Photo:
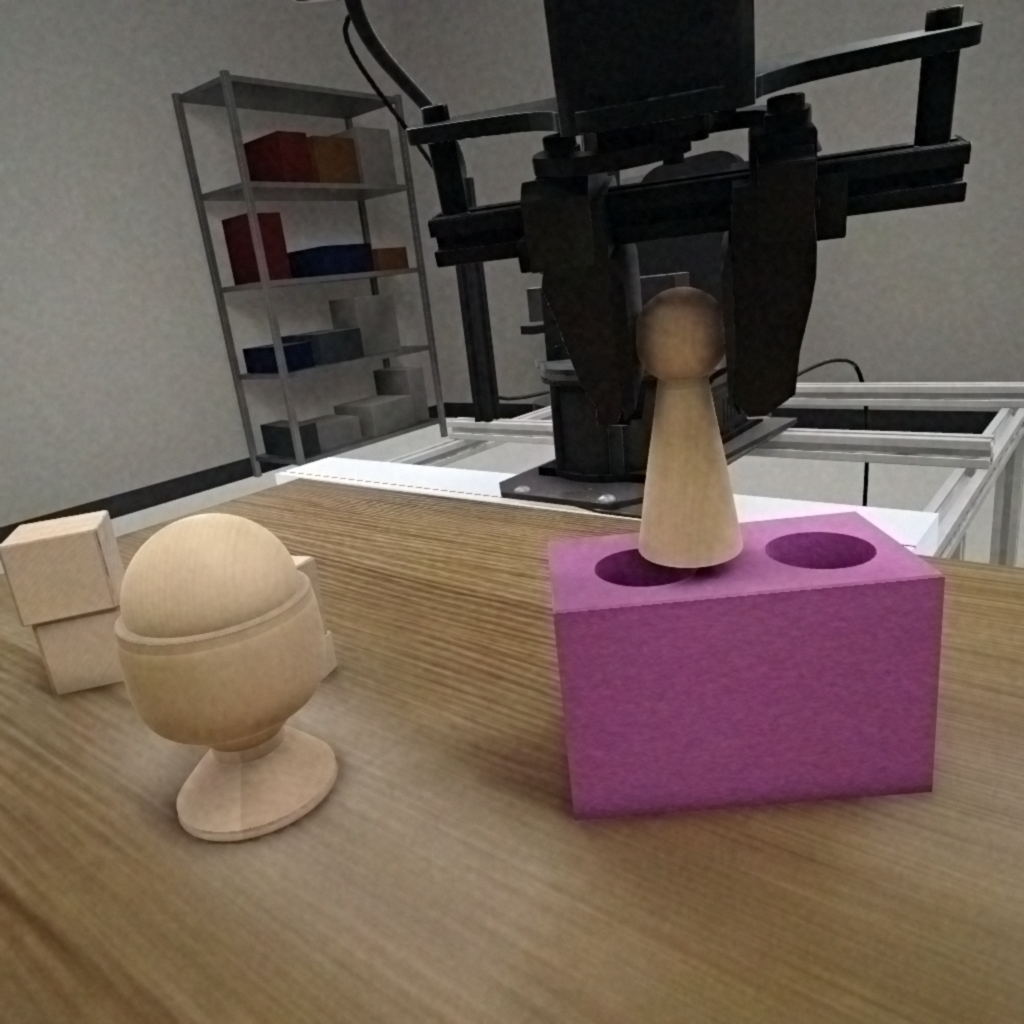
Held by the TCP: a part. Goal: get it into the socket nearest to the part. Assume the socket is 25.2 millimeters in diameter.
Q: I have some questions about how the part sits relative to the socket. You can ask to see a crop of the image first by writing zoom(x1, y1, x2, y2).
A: zoom(470, 210, 910, 650)
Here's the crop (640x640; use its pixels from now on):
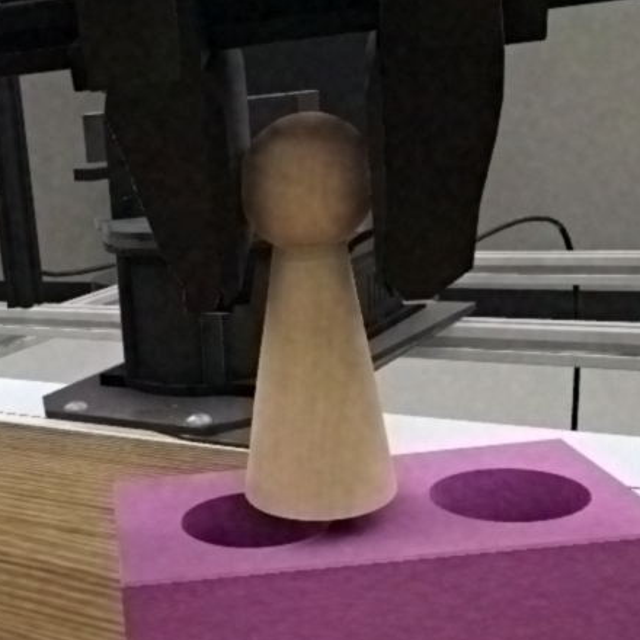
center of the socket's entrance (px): (256, 518)
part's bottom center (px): (319, 490)
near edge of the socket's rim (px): (255, 548)
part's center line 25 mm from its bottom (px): (313, 344)
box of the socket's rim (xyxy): [180, 491, 332, 547]
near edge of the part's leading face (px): (323, 521)
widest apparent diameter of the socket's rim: 152 px
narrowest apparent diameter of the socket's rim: 56 px
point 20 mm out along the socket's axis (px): (248, 404)
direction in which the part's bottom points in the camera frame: [0.12, 0.93, 0.34]
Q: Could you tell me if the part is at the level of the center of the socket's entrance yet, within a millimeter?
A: no
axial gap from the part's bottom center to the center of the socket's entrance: 4.7 mm
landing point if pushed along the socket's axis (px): (321, 516)
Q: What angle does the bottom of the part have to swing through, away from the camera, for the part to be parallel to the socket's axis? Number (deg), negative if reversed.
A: -2.7
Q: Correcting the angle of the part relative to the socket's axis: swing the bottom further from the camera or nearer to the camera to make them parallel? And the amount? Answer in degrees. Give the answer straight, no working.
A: 2.7 degrees nearer
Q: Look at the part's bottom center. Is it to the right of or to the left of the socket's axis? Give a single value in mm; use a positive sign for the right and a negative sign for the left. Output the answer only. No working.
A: 10.7
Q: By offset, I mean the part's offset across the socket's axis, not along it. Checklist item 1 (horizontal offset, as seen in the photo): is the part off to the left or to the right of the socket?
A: Right
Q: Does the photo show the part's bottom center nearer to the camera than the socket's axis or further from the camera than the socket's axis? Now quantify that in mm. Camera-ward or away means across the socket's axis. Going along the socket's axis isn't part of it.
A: 0.5 mm nearer
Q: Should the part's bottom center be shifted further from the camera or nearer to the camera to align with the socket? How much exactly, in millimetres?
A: 0.5 mm further
